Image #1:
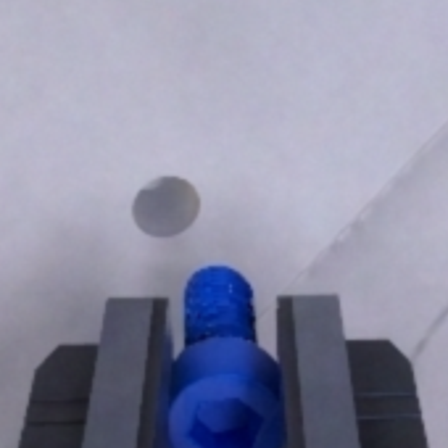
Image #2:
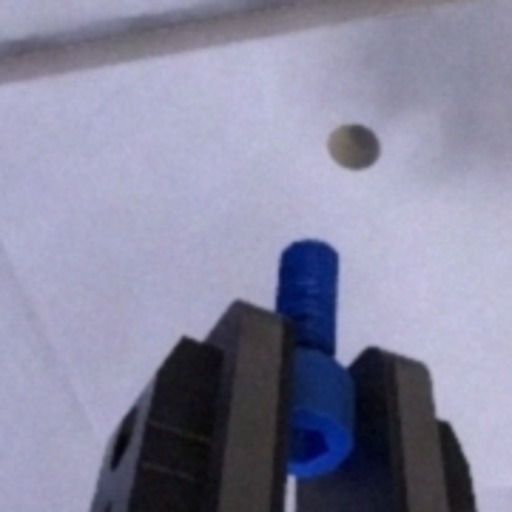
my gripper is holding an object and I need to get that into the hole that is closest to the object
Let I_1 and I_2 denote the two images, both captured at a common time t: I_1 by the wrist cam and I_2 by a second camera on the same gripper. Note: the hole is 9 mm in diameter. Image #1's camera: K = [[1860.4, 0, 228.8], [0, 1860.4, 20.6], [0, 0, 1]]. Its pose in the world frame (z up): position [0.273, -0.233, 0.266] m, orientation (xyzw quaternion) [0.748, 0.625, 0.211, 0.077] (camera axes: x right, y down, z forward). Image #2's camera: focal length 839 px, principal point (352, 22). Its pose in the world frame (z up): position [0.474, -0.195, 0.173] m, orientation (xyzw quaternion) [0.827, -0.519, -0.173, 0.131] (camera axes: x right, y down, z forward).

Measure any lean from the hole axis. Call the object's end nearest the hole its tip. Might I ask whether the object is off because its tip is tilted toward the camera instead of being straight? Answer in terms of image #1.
No
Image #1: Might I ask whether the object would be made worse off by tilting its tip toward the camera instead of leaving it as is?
No
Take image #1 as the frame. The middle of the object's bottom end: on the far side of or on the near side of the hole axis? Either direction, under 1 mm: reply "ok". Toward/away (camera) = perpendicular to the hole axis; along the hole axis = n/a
Near side
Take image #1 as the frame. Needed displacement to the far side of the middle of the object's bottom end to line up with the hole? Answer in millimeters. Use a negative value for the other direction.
2.0
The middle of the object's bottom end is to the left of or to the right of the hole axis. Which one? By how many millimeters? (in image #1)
Right, 1.8 mm
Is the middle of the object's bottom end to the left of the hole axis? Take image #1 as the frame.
No
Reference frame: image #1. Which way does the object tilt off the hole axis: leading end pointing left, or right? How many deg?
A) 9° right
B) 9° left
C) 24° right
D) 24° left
A
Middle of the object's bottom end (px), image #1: (218, 295)
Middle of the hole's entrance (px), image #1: (166, 207)
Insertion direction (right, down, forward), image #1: [-0.22, -0.38, 0.90]
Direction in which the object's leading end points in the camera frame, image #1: [-0.04, -0.35, 0.94]
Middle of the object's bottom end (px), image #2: (309, 257)
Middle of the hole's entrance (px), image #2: (353, 147)
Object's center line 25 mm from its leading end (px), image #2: (296, 419)
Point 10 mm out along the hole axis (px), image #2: (344, 180)
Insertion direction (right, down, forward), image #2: [0.15, -0.40, 0.91]
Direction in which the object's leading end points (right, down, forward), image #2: [0.02, -0.52, 0.86]
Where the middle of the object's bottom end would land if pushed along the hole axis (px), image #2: (340, 154)
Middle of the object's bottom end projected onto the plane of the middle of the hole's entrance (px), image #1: (174, 190)
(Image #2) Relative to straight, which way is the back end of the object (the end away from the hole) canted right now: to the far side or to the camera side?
Far side
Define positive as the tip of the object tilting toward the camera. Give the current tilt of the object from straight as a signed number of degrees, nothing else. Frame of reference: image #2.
6
